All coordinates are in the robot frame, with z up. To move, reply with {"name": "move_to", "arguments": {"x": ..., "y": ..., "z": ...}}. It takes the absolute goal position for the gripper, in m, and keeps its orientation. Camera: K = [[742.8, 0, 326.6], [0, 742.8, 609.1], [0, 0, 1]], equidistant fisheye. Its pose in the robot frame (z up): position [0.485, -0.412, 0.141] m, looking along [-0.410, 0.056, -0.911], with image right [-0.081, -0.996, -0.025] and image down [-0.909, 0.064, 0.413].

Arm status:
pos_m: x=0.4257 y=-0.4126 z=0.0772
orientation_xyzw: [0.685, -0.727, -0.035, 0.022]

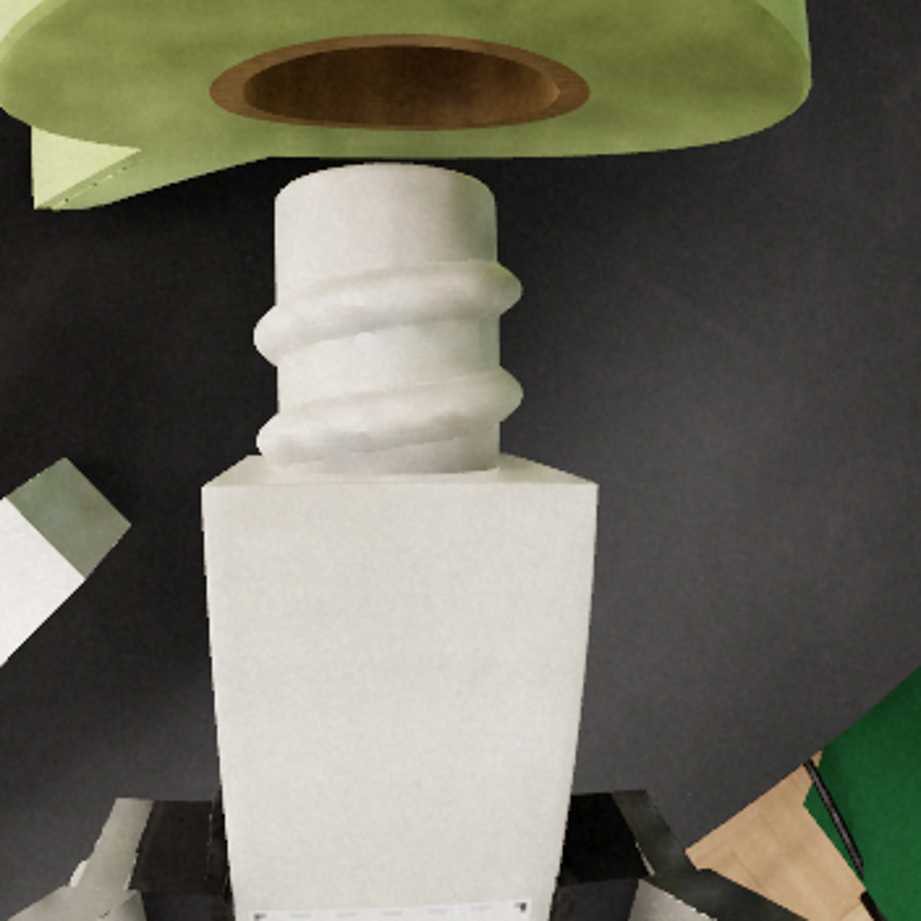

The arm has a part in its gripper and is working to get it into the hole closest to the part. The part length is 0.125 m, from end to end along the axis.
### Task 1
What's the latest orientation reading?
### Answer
[0.685, -0.727, -0.035, 0.022]
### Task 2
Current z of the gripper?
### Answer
0.0772
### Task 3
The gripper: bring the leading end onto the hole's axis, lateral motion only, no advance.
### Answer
{"name": "move_to", "arguments": {"x": 0.4256, "y": -0.4141, "z": 0.0775}}
